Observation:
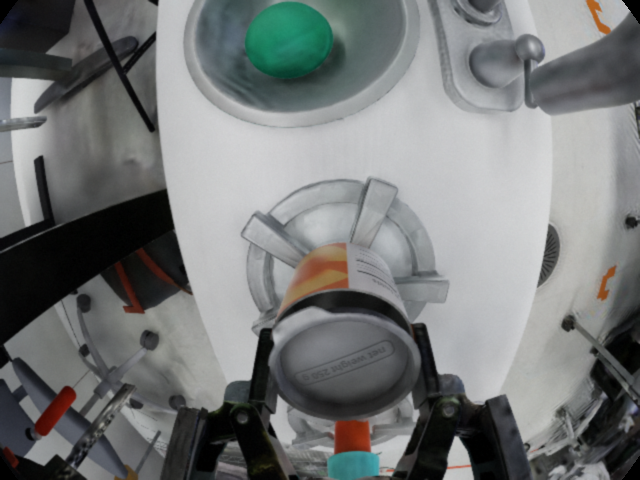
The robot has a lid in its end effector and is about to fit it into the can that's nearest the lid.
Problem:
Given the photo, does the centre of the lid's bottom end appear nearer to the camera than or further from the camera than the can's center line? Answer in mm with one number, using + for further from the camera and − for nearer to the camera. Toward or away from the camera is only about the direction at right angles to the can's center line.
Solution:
6

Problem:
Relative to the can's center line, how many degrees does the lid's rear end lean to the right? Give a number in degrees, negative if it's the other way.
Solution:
0.7

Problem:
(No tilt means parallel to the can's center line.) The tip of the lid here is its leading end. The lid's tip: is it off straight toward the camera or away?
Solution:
Away, by 2.3°.

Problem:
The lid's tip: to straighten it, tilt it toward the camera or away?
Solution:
Toward, by 2.3°.

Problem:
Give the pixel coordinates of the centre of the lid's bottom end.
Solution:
(344, 363)

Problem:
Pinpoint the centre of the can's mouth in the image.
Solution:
(341, 350)

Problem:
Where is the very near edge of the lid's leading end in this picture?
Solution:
(344, 306)

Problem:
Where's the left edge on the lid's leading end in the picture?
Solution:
(278, 362)

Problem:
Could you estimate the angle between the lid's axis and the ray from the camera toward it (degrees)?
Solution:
42.5

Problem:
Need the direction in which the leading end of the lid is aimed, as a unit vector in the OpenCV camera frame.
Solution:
[0.06, -0.27, 0.96]

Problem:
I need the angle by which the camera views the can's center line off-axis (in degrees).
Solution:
42.0

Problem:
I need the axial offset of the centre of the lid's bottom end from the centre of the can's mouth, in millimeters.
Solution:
2

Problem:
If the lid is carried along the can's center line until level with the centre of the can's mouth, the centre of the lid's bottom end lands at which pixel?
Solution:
(344, 360)

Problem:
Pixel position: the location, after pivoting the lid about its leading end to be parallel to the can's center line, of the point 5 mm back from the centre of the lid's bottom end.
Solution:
(344, 370)

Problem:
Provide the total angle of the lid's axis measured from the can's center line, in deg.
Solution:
2.4
